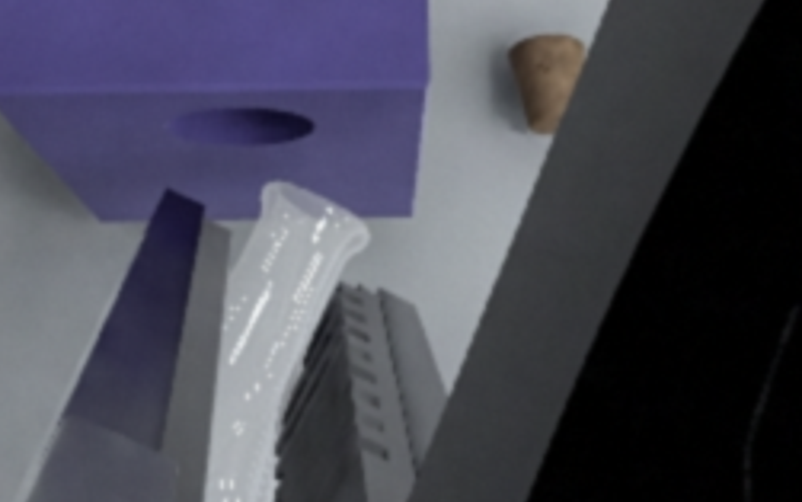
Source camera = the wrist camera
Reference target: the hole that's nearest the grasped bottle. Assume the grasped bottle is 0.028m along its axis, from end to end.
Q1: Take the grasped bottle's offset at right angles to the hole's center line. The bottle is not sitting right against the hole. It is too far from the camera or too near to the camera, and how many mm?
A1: Too far from the camera, by 10 mm.
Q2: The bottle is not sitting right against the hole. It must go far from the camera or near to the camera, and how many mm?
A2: Near to the camera, by 10 mm.
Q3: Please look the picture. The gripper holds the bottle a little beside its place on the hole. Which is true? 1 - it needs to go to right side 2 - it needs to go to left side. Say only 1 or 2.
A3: 2
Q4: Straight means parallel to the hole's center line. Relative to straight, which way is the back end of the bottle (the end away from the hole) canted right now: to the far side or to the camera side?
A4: Camera side
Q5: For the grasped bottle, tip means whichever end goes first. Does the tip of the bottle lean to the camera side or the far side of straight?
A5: It leans to the far side, by 2.8°.
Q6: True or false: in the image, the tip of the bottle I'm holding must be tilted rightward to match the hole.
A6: False
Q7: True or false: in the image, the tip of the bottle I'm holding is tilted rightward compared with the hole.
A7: True
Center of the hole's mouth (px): [240, 127]
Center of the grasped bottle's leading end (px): [319, 207]
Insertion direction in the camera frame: [-0.02, -0.95, 0.32]
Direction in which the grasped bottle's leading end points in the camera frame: [0.42, -0.83, 0.37]
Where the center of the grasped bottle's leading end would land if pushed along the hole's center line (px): [319, 156]
